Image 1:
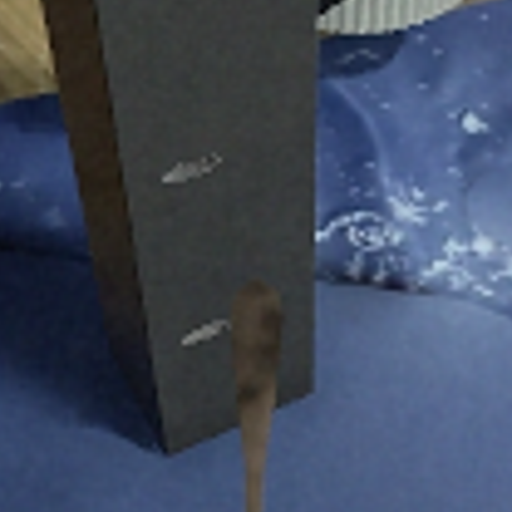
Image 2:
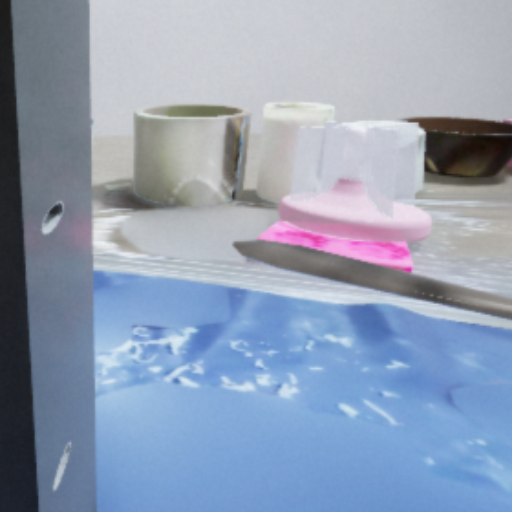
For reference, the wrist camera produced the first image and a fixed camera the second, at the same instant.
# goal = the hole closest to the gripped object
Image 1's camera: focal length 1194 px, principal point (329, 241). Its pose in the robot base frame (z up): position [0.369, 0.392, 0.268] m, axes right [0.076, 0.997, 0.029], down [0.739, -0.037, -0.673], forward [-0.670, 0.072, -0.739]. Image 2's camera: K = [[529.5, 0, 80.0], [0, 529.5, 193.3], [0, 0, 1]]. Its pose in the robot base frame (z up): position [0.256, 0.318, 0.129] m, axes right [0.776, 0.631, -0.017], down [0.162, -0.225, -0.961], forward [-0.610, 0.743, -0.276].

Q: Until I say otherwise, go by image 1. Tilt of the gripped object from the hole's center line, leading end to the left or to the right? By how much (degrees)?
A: right, 25°

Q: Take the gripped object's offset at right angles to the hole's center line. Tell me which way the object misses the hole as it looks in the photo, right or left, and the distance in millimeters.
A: Left, 1 millimeter

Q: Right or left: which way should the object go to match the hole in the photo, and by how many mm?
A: Right, 1 mm

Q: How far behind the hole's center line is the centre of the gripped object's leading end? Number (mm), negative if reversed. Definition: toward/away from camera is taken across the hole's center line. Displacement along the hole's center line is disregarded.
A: 2

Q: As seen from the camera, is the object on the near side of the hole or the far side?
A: far

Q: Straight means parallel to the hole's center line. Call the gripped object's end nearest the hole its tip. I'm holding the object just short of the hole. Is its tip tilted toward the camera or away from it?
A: Away from the camera.

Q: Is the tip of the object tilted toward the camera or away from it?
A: away
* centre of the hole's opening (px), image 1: (191, 169)
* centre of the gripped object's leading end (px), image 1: (257, 279)
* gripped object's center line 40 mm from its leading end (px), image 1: (255, 463)
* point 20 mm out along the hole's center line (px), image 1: (234, 234)
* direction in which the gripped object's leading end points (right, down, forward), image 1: [-0.03, -0.73, 0.68]
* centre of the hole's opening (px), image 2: (53, 217)
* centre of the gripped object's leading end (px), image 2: (234, 243)
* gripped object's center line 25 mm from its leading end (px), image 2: (416, 286)
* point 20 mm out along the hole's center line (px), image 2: (170, 225)
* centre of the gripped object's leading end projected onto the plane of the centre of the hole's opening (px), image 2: (53, 229)
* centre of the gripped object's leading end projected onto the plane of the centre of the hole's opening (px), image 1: (190, 177)

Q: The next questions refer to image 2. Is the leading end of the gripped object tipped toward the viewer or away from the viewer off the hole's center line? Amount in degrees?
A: away, 25°

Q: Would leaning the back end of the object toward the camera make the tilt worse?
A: Yes
